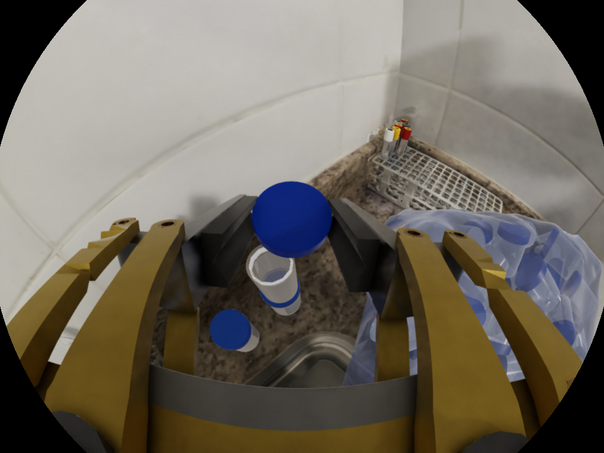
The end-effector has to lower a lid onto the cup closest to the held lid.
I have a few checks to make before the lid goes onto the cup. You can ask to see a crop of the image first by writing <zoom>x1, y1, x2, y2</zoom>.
<zoom>220, 140, 380, 300</zoom>
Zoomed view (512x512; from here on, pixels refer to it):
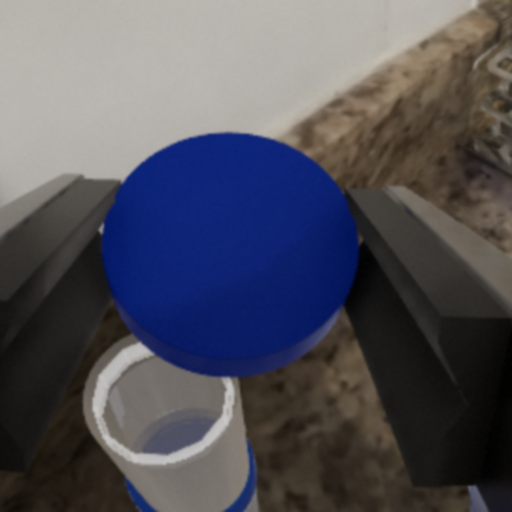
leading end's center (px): (229, 260)
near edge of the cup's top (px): (178, 456)
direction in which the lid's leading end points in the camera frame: [-0.07, 0.43, 0.90]
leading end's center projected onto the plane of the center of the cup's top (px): (257, 417)
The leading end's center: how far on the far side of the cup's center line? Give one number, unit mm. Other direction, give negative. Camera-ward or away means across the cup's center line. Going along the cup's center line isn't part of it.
-16
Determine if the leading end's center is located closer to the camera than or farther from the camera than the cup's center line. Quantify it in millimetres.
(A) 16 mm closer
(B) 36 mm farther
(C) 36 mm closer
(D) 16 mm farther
A
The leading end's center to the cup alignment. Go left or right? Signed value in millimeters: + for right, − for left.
-23
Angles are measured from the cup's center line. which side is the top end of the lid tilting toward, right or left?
right
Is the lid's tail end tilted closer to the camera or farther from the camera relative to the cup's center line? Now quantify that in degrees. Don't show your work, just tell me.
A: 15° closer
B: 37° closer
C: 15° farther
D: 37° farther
A
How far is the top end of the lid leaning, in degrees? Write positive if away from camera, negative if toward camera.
-15°
